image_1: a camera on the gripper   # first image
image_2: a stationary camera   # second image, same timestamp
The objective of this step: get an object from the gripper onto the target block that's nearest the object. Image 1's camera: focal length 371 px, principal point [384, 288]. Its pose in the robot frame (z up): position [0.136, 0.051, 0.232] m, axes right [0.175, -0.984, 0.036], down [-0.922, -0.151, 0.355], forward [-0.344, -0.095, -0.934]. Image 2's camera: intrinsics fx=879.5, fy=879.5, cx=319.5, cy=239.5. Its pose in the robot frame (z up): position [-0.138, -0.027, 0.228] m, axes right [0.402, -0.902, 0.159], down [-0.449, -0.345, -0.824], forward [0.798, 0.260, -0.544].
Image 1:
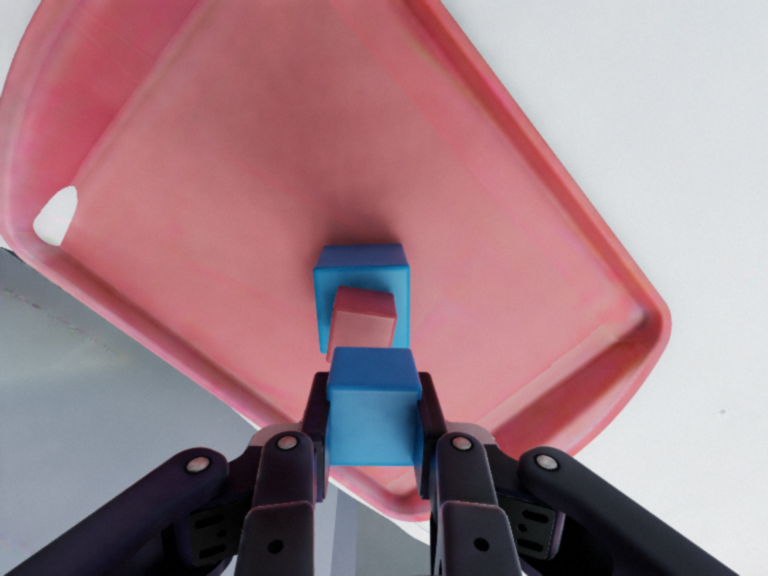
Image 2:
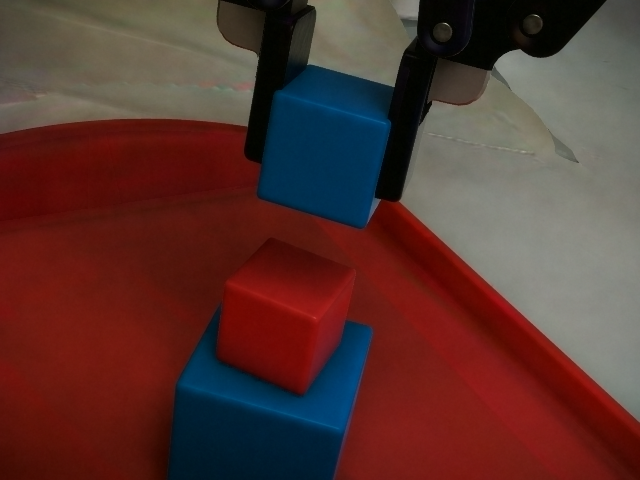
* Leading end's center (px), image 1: [371, 380]
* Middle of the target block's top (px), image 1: [360, 340]
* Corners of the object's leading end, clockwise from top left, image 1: [334, 344], [411, 346], [407, 414], [333, 413]
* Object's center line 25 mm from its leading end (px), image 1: [372, 420]
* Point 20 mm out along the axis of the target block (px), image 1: [359, 364]
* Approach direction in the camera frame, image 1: [-0.04, -0.36, 0.93]
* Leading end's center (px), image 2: [323, 194]
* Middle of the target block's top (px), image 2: [292, 274]
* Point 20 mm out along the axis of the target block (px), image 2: [303, 215]
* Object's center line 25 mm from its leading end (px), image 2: [342, 106]
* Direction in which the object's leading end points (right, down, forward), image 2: [-0.19, 0.87, 0.46]
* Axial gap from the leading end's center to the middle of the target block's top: 29 mm
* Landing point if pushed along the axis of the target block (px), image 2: [307, 282]
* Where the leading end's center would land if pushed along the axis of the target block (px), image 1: [371, 343]
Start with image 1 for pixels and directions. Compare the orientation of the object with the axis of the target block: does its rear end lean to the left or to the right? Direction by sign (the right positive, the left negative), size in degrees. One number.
0
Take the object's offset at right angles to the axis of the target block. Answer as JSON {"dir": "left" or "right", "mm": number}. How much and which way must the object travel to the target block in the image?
{"dir": "left", "mm": 5}
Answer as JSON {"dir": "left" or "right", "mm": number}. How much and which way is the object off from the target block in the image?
{"dir": "right", "mm": 5}
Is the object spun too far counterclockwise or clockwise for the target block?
Counterclockwise
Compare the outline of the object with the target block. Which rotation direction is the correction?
Clockwise
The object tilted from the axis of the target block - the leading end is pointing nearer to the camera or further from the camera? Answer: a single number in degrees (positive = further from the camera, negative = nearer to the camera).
5
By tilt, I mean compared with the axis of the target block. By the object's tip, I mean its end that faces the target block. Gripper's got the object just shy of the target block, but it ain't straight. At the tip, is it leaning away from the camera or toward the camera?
Away
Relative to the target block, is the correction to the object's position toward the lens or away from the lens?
Toward the lens
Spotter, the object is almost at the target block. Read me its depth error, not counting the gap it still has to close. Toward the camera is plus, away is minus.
-2 mm
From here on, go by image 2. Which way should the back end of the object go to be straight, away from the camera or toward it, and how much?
Toward the camera, 5 degrees.
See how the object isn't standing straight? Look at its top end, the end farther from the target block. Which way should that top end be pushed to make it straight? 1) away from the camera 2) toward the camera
2
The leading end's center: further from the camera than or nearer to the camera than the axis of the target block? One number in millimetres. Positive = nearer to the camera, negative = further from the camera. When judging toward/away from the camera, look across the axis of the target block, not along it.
2
